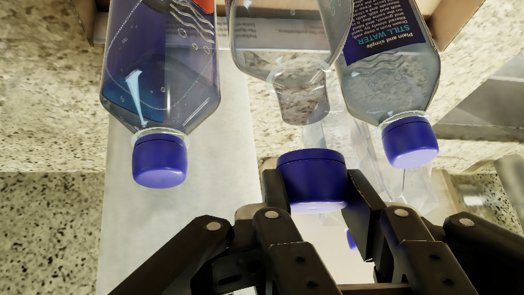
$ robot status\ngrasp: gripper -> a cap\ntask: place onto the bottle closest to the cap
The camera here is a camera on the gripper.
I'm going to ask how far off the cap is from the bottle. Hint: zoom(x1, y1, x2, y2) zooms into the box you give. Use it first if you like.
zoom(200, 70, 380, 250)
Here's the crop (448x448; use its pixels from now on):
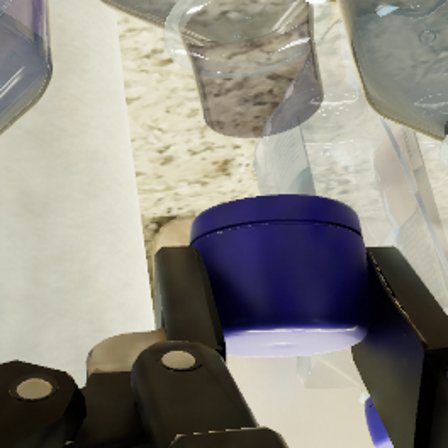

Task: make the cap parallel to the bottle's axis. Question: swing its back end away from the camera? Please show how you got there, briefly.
If it were straight, the cap would be seen about 65° from end-on
It's seen about 73° from end-on
Its back end leans 73 - 65 = 8° away from the camera, so its leading end points towards the camera
Answer: no

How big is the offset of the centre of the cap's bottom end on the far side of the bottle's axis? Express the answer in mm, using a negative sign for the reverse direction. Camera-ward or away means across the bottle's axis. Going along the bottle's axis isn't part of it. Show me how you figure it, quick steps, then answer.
Leading end at (273, 219), bottle at (263, 106)
Gap along the axis ≈ 24.7 mm
Pushed straight on, it lands at (250, 102)
Its miss has a component of 7.0 px towards the camera
Scale that way ≈ 2.85 px/mm
Offset = 7.0 / 2.85 = 2.5 mm
Answer: -2.5

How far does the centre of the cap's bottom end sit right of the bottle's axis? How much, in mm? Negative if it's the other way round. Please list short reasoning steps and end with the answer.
Leading end at (273, 219), bottle at (263, 106)
Gap along the axis ≈ 24.7 mm
Pushed straight on, it lands at (250, 102)
Its miss has a component of 11.8 px left
Scale that way ≈ 5.37 px/mm
Offset = 11.8 / 5.37 = 2.2 mm
Answer: -2.2

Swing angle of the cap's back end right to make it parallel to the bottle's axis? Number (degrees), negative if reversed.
7

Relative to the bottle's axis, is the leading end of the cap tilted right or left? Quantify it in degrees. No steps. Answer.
right, 7°

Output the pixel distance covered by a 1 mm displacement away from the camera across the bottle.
2.8

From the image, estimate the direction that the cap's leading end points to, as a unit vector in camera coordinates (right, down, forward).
[-0.02, -0.95, 0.32]

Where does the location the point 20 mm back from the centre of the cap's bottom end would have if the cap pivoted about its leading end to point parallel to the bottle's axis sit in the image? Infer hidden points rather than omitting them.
(295, 327)

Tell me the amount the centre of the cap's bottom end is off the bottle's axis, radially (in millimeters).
3.3 mm
